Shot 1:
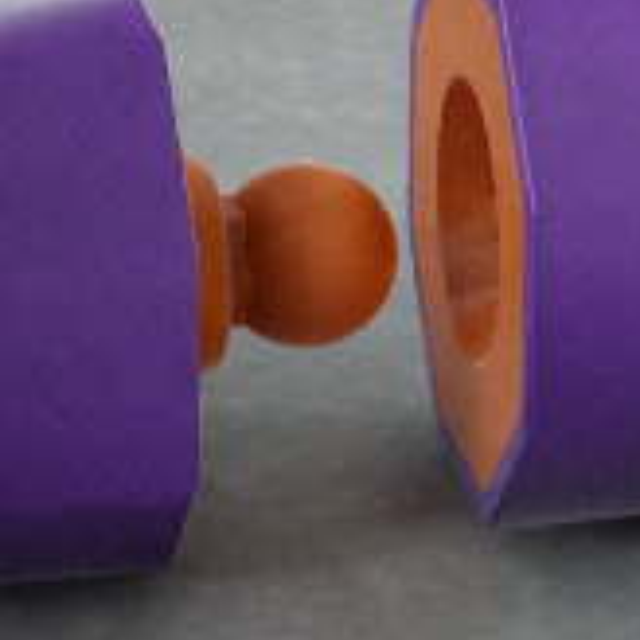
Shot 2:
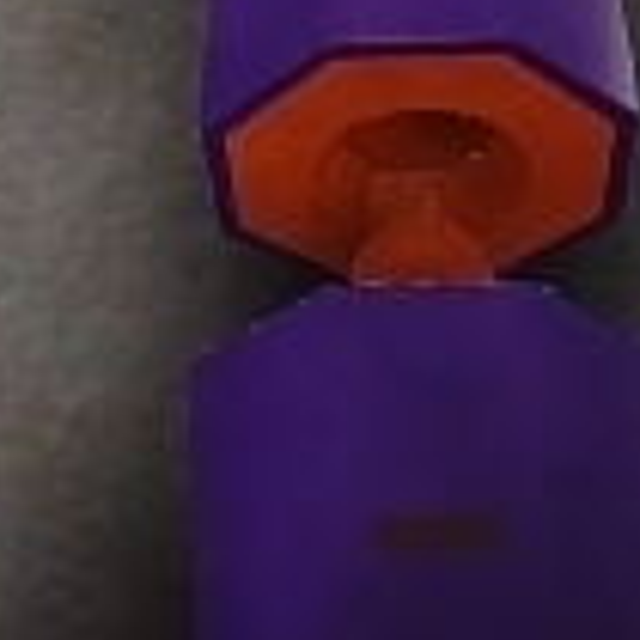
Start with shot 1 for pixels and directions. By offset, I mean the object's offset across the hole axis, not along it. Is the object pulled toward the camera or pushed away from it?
pushed

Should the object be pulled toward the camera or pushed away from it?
pulled

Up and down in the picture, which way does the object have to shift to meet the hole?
Up

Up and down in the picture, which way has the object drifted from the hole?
Down

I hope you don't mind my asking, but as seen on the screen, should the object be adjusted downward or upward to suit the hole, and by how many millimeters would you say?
Upward, 1 mm
